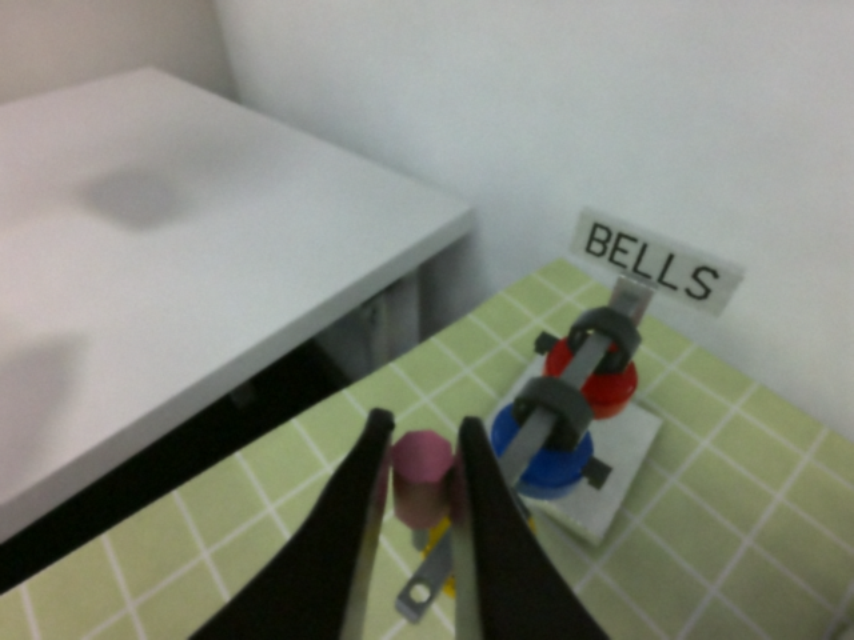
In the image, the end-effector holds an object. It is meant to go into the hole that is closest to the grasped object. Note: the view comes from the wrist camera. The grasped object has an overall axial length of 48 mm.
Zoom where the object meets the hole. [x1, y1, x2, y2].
[340, 470, 490, 620]
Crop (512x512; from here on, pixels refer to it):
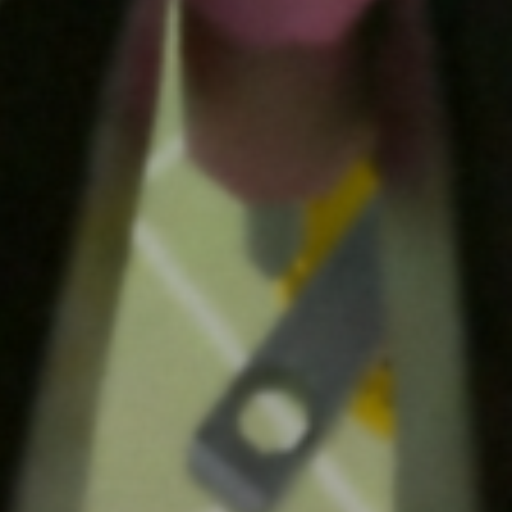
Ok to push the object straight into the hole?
Not yet. Swing the object's back end 7.3 degrees toward the camera, pivoting on its leading end. Move the object 9 mm toward the camera. Then push it straight in.
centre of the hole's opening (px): (274, 409)
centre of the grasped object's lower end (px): (273, 270)
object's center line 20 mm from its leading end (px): (276, 154)
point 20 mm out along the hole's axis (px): (275, 339)
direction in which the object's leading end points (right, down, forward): [-0.02, 0.77, 0.63]
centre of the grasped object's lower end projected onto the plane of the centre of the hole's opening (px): (272, 304)
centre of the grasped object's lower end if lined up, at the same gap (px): (274, 379)
